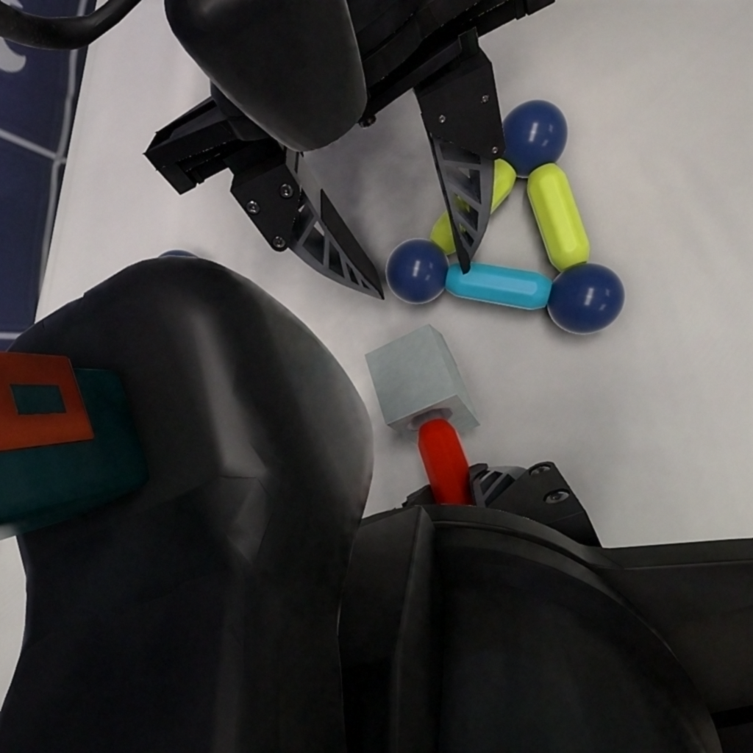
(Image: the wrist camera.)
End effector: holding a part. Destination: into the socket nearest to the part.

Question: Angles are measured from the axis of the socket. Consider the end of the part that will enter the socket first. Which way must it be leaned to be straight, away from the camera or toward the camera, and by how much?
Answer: Toward the camera, 3°
